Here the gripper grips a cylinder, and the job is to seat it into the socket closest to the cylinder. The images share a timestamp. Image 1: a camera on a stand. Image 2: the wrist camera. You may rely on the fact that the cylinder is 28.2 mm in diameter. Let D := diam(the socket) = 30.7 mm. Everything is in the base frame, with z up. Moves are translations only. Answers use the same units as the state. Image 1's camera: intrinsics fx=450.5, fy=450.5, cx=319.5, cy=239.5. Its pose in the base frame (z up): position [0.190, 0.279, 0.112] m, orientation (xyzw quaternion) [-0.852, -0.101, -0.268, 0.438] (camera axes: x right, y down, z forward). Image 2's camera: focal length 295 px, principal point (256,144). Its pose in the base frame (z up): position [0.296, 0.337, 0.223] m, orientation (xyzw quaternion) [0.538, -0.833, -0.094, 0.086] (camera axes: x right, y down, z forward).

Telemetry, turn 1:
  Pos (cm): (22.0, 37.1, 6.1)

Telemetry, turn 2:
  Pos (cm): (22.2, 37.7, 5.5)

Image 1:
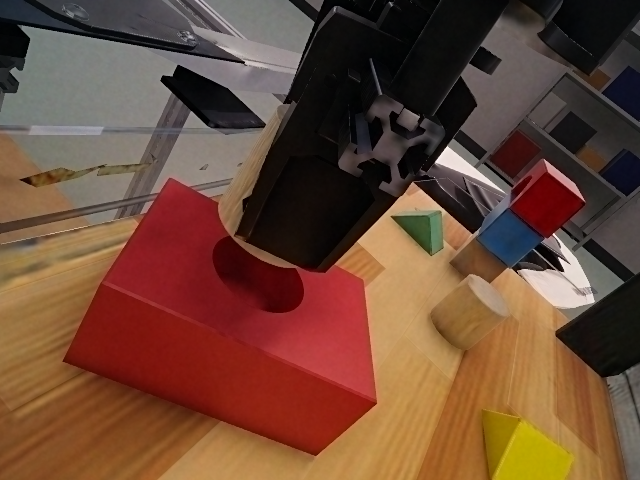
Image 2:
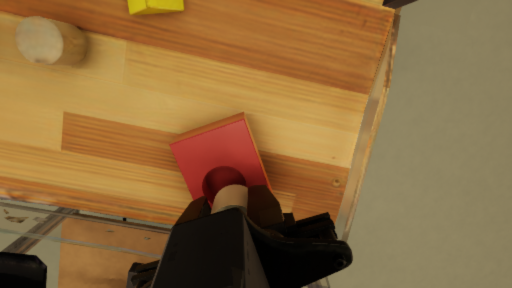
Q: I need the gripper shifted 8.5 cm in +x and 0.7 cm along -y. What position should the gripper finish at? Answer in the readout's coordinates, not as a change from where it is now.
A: (30.7, 37.0, 5.5)
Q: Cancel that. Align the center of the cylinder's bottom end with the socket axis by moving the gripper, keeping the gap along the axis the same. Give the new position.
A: (23.0, 38.3, 5.5)
